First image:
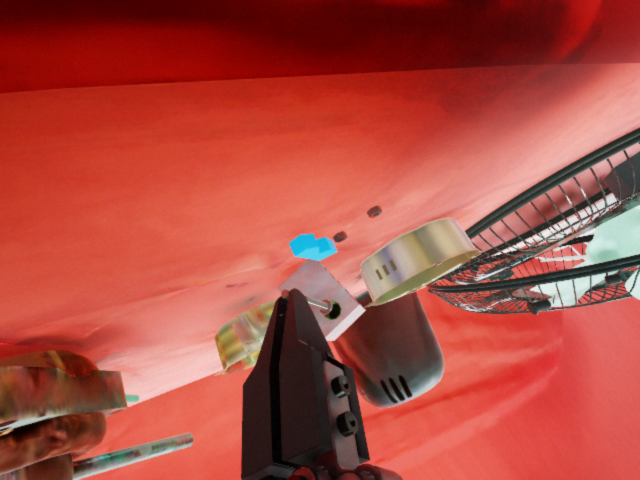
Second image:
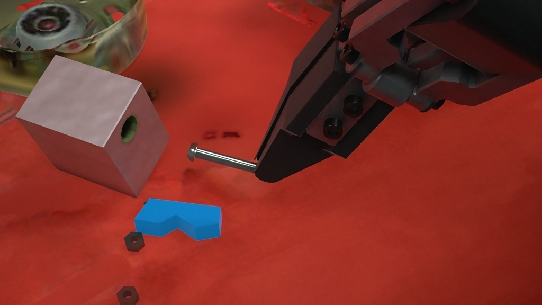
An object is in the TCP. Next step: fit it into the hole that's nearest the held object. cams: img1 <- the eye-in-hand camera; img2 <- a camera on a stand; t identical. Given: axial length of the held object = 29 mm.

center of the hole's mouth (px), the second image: x=129, y=129
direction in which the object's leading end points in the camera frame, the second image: [-0.96, -0.26, -0.09]
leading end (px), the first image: x=328, y=307
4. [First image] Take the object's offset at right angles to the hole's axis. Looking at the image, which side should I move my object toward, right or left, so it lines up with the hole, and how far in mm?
Left, 2.8 mm
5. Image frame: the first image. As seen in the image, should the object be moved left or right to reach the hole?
Left
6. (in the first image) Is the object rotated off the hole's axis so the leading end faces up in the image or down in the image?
down
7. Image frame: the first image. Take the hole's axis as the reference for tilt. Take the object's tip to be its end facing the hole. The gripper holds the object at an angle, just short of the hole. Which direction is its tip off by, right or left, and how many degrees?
Right, 24 degrees
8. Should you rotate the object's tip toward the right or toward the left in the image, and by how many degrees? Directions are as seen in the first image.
Toward the left, 24°
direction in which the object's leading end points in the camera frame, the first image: [0.59, 0.32, 0.74]
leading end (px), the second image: x=188, y=150
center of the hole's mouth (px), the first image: x=331, y=309
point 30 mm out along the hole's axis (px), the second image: x=210, y=156
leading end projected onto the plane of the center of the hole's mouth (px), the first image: x=337, y=311
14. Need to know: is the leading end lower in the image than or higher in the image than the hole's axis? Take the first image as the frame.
lower
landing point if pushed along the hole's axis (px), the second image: x=124, y=128
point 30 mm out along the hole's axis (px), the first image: x=318, y=304
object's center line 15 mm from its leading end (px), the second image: x=235, y=162
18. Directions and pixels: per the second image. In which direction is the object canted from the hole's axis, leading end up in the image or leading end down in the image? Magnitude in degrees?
4° down
